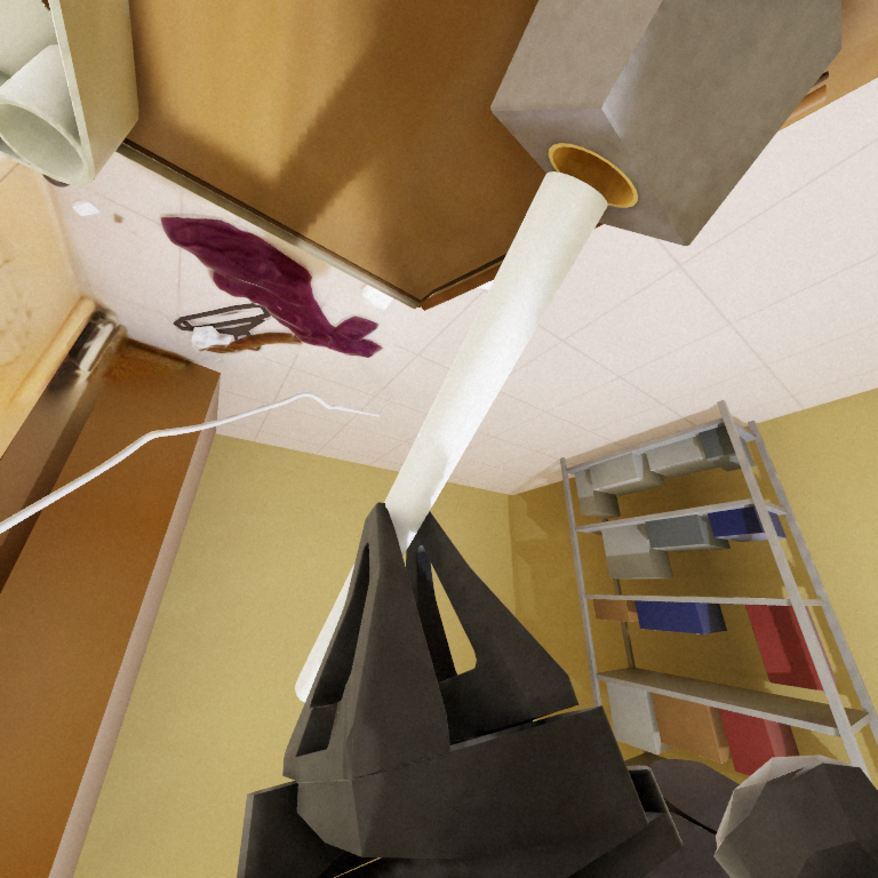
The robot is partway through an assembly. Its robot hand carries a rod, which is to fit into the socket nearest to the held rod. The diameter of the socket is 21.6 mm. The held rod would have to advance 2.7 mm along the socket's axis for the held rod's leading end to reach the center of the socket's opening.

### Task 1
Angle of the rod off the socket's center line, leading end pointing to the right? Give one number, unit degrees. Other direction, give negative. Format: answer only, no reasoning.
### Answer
-3
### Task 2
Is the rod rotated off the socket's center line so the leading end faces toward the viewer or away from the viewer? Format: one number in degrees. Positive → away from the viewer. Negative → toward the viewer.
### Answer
-1
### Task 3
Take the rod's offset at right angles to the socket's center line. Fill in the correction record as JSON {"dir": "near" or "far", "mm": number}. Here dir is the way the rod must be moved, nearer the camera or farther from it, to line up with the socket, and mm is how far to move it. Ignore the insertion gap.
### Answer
{"dir": "near", "mm": 3.8}
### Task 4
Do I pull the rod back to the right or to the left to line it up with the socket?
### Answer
right
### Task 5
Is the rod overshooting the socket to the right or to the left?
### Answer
left
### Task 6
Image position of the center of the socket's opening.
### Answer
[591, 177]
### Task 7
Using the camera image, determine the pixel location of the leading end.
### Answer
[576, 191]
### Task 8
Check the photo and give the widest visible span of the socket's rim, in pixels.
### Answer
93 px
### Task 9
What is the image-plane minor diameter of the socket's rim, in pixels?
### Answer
37 px
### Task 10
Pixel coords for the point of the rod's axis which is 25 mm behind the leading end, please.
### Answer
[522, 290]
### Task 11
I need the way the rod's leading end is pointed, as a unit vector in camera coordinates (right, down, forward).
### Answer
[0.42, -0.79, -0.44]
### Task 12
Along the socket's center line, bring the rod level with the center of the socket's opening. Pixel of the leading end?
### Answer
[583, 179]
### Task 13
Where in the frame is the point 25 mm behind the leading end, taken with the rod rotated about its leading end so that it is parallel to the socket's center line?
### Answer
[518, 287]
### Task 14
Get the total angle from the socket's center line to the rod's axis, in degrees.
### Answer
4°
